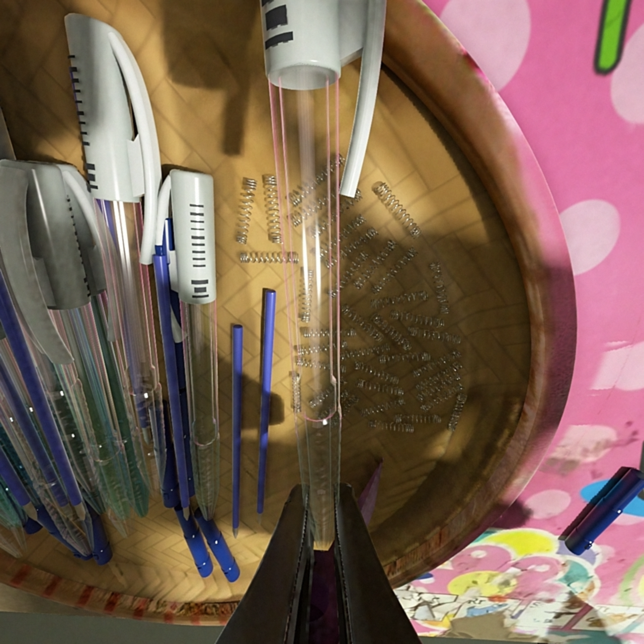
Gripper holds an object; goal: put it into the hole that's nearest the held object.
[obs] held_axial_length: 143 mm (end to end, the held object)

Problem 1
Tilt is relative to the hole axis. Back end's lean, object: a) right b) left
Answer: b
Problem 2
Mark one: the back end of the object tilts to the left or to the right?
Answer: left
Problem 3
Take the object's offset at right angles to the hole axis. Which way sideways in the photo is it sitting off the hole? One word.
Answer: right
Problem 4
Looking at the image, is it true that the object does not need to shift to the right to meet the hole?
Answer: Yes
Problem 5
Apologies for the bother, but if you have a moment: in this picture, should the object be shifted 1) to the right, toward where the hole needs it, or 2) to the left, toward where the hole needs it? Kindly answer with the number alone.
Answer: 2
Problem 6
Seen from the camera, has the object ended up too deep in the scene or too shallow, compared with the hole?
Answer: Too deep
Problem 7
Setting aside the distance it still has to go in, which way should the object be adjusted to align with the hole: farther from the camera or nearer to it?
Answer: Nearer
